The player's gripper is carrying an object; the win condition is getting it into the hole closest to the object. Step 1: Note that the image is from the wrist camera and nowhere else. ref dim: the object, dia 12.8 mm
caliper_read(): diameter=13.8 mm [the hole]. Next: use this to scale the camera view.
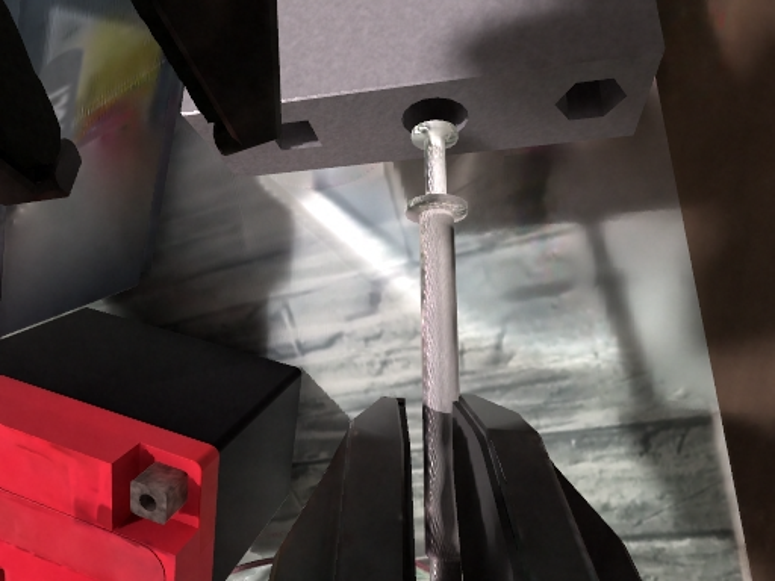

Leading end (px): (434, 133)
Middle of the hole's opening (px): (434, 119)
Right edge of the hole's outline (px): (468, 117)
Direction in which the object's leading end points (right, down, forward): [0.00, -0.96, 0.26]
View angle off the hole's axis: 54°
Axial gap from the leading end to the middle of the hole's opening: 1.1 mm
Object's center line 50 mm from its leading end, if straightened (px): (441, 362)
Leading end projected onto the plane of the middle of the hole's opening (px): (434, 128)

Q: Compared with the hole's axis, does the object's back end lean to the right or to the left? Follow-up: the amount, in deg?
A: 0°

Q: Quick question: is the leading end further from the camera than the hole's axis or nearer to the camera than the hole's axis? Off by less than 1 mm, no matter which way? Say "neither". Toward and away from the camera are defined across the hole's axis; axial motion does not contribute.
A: Further

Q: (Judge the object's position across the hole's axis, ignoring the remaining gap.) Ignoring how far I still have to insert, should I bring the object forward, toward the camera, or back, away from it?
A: I should bring it forward.

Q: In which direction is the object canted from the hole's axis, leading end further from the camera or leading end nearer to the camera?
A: Nearer

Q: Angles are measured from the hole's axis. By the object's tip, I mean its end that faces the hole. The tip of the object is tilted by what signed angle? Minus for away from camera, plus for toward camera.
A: +4°
